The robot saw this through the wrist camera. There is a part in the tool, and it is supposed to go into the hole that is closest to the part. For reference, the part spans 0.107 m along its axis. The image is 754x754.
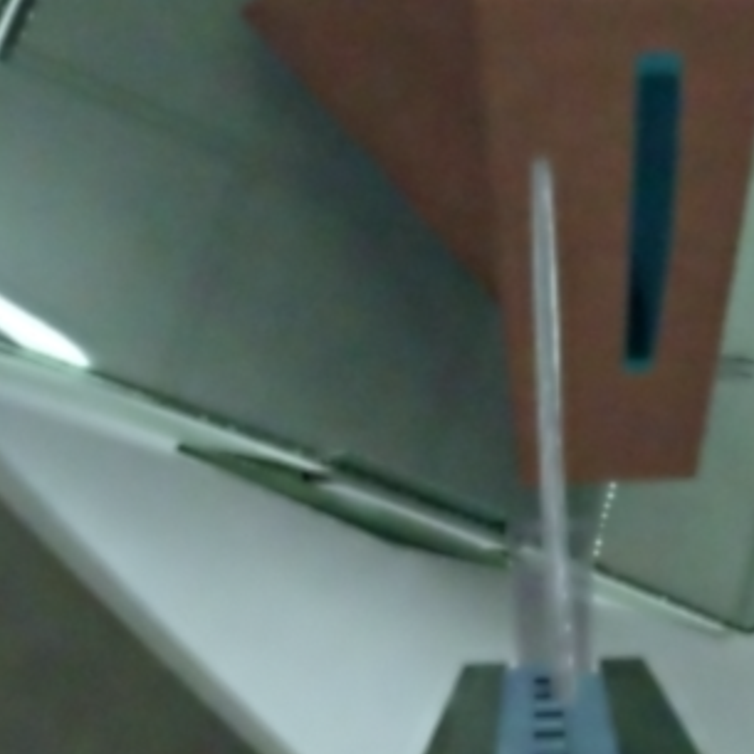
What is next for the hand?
Tilt the part's tail end 10° to the far side, pivoting on its leading end. Shift the part 13.9 mm right and 3.0 mm to the near side. Then guide it straight in.
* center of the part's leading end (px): [549, 329]
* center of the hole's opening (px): [650, 236]
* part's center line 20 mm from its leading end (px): [558, 444]
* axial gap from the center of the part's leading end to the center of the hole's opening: 11.6 mm
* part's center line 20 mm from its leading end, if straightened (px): [558, 463]
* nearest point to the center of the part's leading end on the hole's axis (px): [660, 303]
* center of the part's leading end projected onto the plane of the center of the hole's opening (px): [544, 262]
